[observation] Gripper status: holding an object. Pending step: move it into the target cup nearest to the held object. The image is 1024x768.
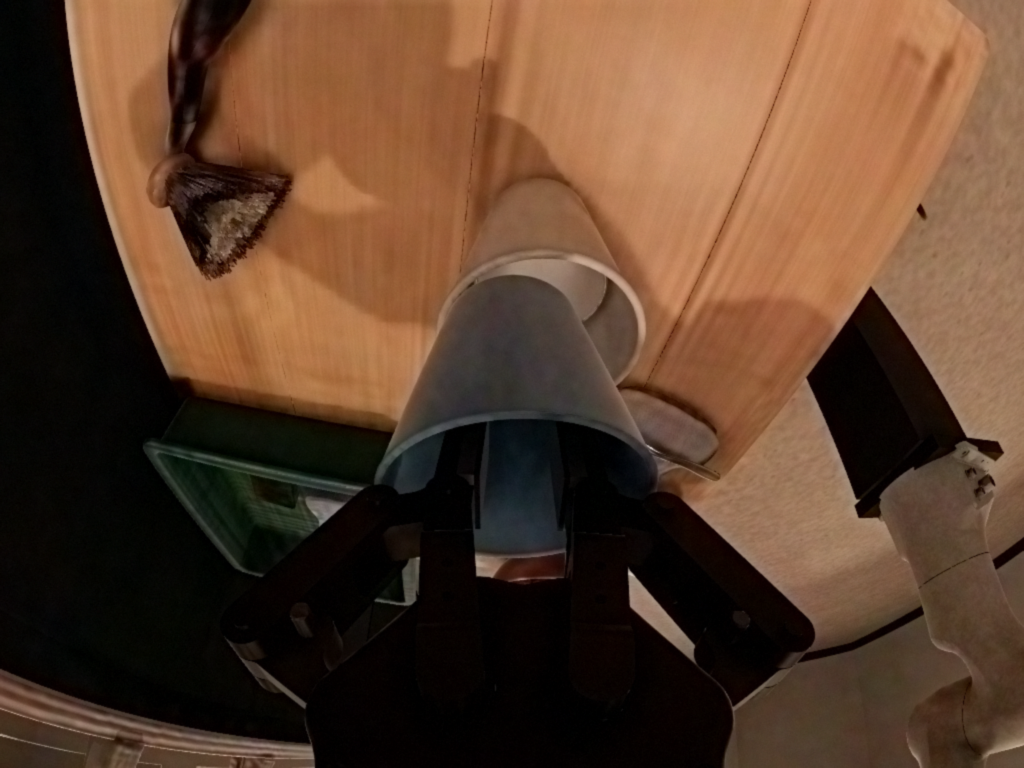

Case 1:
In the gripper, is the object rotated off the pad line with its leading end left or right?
left
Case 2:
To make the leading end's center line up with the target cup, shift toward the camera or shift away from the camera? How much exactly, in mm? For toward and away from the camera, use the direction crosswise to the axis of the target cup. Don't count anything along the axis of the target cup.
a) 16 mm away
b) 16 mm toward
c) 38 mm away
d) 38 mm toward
a
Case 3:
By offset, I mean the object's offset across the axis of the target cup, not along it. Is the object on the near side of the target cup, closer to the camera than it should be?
Yes
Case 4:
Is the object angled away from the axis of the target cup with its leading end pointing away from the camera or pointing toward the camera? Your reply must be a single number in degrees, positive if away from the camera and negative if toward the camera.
0
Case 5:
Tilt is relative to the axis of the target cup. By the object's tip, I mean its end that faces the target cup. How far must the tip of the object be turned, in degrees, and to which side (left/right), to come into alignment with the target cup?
3 degrees, right
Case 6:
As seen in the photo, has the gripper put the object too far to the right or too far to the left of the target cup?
It has put it too far to the left.
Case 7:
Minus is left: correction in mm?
12 mm
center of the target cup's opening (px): [540, 344]
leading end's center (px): [511, 325]
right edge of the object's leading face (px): [574, 324]
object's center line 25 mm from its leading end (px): [512, 369]
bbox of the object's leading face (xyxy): [448, 272, 574, 369]
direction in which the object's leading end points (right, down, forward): [-0.02, -0.73, 0.68]
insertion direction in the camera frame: [0.04, -0.73, 0.68]
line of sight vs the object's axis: 40°
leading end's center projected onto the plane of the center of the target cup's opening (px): [512, 315]
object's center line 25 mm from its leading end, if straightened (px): [509, 369]
